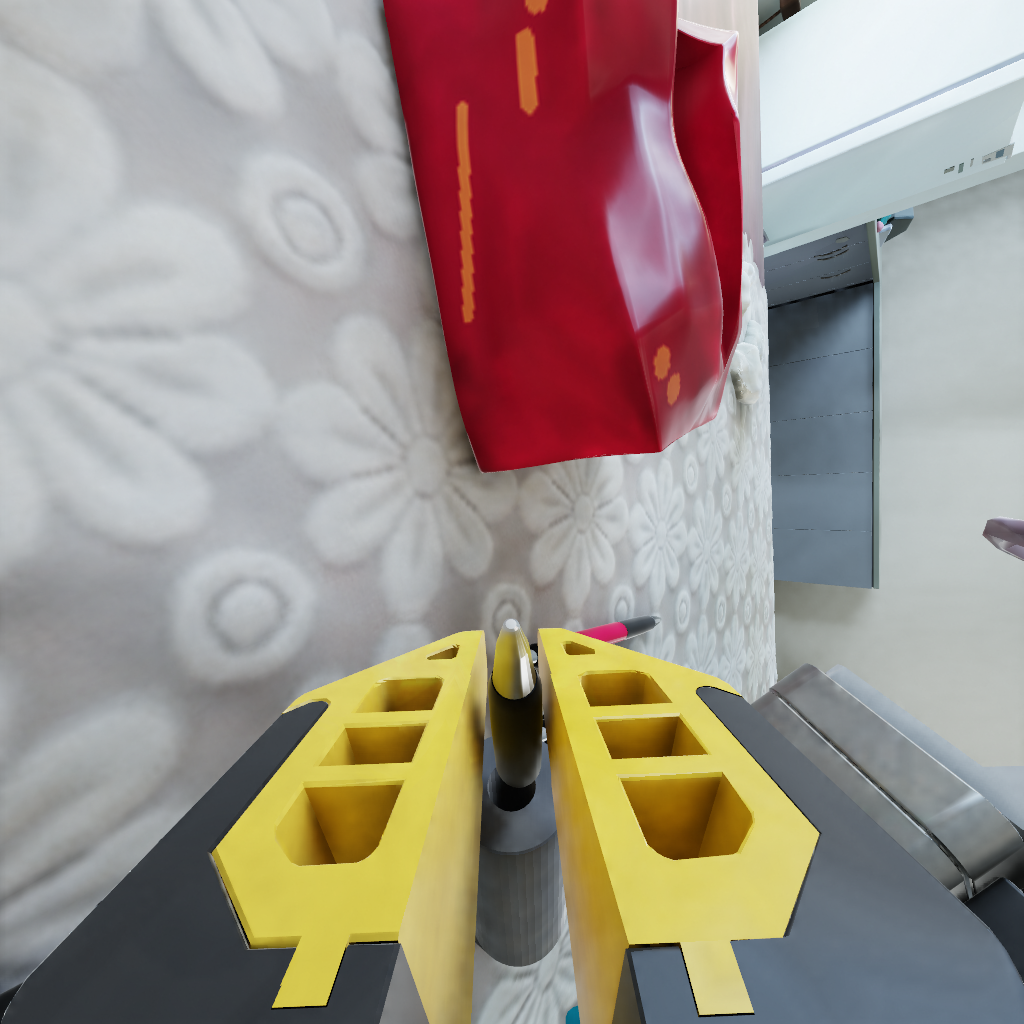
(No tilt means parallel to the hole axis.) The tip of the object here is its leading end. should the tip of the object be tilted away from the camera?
no
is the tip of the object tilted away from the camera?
yes
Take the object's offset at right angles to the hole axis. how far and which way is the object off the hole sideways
1.9 mm right
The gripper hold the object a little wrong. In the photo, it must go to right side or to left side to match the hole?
Left side
